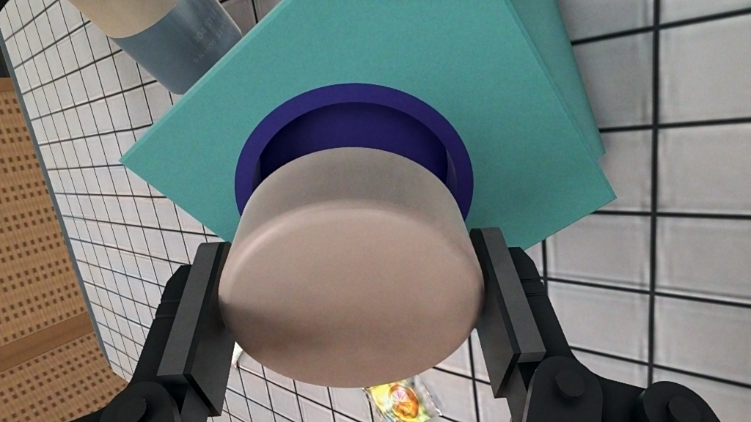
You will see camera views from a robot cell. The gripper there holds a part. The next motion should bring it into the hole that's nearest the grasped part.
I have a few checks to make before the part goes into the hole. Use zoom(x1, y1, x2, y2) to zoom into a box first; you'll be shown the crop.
zoom(200, 0, 550, 350)
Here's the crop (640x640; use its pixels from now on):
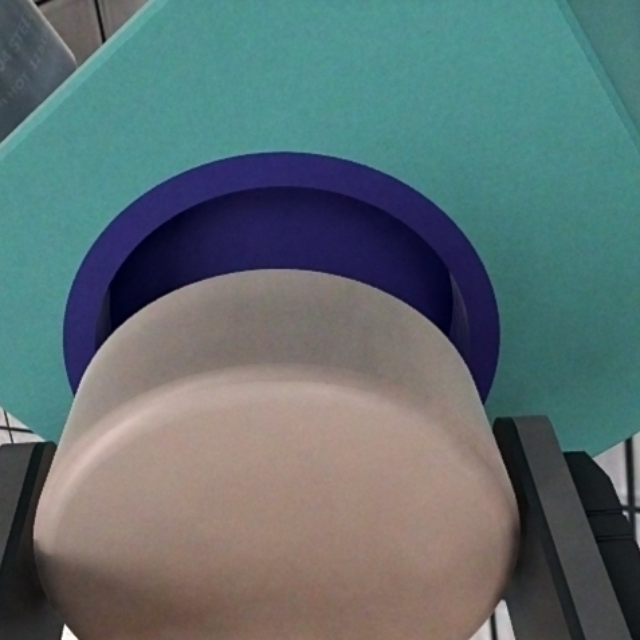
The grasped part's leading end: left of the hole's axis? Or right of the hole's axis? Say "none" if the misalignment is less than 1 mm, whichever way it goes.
Left
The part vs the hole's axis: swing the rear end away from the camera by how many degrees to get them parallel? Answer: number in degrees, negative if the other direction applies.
-1
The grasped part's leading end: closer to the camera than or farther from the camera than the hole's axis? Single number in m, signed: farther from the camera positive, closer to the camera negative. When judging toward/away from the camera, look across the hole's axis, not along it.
0.0011
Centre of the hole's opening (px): (285, 365)
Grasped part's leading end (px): (279, 448)
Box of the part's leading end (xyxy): [73, 267, 480, 583]
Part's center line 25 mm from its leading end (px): (281, 571)
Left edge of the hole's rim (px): (96, 370)
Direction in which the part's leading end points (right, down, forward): [-0.05, -0.58, 0.81]
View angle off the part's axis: 40 degrees
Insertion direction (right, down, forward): [-0.06, -0.57, 0.82]
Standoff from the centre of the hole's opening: 0.0224 m
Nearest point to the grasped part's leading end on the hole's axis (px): (287, 443)
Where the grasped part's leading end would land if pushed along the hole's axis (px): (278, 370)
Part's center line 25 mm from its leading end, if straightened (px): (282, 569)
